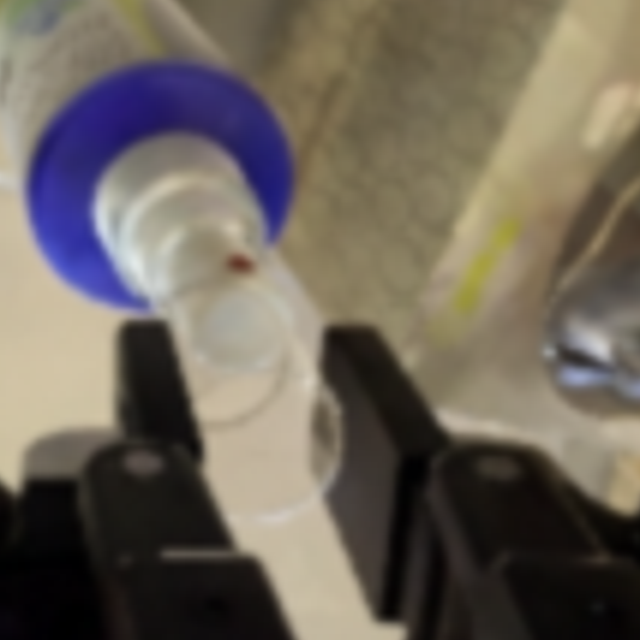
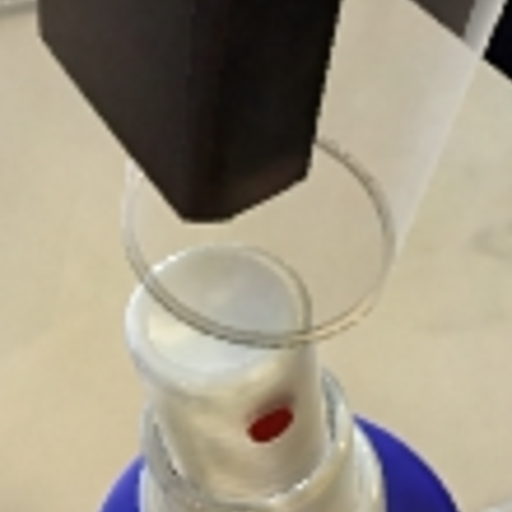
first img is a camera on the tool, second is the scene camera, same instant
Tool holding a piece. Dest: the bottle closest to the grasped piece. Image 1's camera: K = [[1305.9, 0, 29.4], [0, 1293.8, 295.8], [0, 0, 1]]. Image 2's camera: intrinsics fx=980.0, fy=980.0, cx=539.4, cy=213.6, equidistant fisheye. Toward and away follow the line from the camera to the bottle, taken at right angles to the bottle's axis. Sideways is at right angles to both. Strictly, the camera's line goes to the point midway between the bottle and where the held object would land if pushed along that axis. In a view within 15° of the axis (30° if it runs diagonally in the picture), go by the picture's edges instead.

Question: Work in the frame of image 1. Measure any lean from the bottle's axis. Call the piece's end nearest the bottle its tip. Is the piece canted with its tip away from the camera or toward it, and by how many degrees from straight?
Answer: Tip away from the camera, 14°

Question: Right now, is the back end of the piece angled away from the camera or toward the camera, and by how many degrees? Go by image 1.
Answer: Toward the camera, 14 degrees

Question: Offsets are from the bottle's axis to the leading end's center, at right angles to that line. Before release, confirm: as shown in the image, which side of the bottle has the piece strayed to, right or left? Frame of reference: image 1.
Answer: Left

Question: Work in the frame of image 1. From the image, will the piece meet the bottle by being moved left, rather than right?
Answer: No
